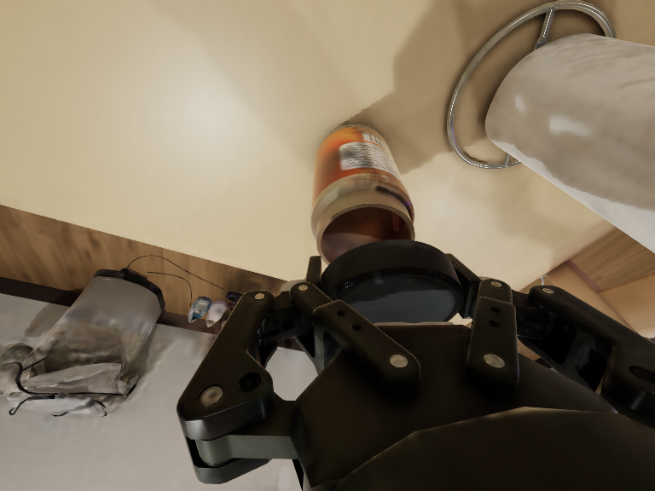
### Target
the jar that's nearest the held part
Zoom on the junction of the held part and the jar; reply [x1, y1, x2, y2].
[290, 160, 490, 360]
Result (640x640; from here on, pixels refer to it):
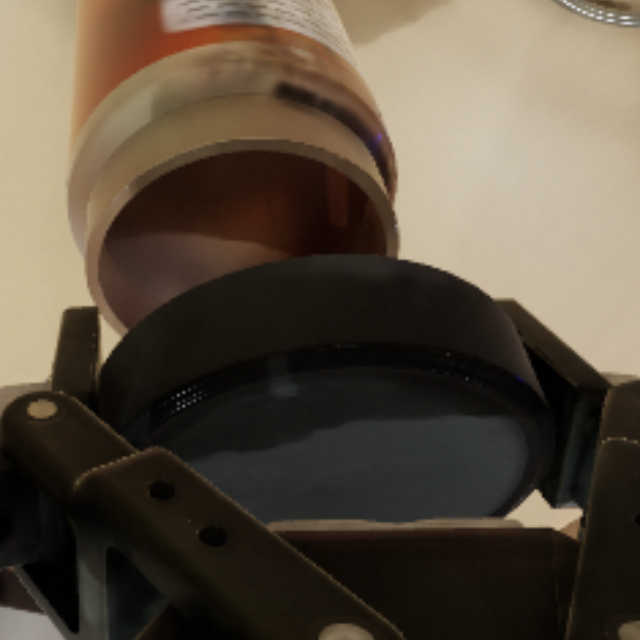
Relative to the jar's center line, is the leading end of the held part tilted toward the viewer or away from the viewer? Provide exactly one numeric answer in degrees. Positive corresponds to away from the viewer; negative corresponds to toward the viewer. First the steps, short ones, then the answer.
If it were straight, the held part would be seen about 53° from end-on
It's seen about 56° from end-on
Its back end leans 56 - 53 = 3° away from the viewer, so its leading end points toward the viewer
Final answer: -3
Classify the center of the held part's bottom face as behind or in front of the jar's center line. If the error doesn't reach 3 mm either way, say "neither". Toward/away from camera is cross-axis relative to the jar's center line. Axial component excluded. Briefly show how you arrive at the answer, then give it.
Leading end at x=301, y=400, jar at x=240, y=269
Gap along the axis ≈ 37.0 mm
Pushed straight on, it lands at x=272, y=259
Its miss has a component of 3.6 px toward the viewer
Scale that way ≈ 3.44 px/mm
Offset = 3.6 / 3.44 = 1.0 mm
Final answer: neither
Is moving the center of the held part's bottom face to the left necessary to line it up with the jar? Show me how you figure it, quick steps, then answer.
Leading end at x=301, y=400, jar at x=240, y=269
Gap along the axis ≈ 37.0 mm
Pushed straight on, it lands at x=272, y=259
Its miss has a component of 32.4 px to the right
Scale that way ≈ 4.81 px/mm
Offset = 32.4 / 4.81 = 6.7 mm
Final answer: Yes
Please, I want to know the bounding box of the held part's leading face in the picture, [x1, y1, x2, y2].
[93, 252, 519, 503]
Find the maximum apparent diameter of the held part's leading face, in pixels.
430 px
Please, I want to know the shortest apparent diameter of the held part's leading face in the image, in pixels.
244 px
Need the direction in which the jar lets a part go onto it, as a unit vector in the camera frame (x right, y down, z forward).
[-0.01, -0.69, 0.73]
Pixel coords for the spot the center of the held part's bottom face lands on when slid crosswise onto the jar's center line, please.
x=264, y=410
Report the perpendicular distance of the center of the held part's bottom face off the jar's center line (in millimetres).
6.8 mm
